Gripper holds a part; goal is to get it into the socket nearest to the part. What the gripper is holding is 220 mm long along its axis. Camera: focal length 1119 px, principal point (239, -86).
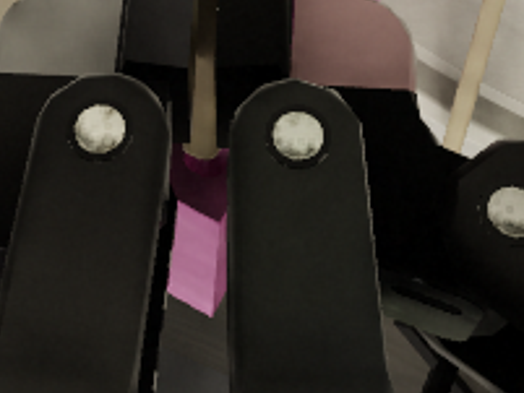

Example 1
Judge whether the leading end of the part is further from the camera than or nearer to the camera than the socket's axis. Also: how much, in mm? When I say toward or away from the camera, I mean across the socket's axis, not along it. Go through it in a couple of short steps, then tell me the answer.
Leading end at (203, 146), socket at (207, 155)
Gap along the axis ≈ 1.3 mm
Pushed straight in, it lands at (202, 150)
Its miss has a component of 4.6 px further from the camera
Scale that way ≈ 7.68 px/mm
Offset = 4.6 / 7.68 = 0.6 mm
Answer: 0.6 mm further
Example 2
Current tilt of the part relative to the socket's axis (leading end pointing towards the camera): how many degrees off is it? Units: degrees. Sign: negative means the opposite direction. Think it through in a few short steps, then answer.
Leading end at (203, 146)
10 mm back along its center line: (205, 91)
If it were straight, that would be at (204, 117)
The difference has a component of 27.7 px further from the camera
At about 7.97 px/mm, that's 27.7 / 7.97 = 3.5 mm
Its back end leans asin(3.5 / 10) = 20° that way, so its leading end points nearer to the camera
Answer: 20
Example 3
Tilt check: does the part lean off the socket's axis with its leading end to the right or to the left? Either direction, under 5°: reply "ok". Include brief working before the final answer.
Leading end at (203, 146)
10 mm back along its center line: (205, 91)
If it were straight, that would be at (204, 117)
The difference has a component of 0.7 px to the right
At about 8.48 px/mm, that's 0.7 / 8.48 = 0.1 mm
Its back end leans asin(0.1 / 10) = 1° that way, so its leading end points to the left
Answer: ok
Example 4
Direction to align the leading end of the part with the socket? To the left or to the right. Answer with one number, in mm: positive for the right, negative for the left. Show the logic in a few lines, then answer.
Leading end at (203, 146), socket at (207, 155)
Gap along the axis ≈ 1.3 mm
Pushed straight in, it lands at (202, 150)
Its miss has a component of 4.7 px to the left
Scale that way ≈ 7.98 px/mm
Offset = 4.7 / 7.98 = 0.6 mm
Answer: 0.6
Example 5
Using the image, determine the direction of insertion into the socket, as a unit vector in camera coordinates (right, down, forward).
[-0.04, 0.52, 0.85]
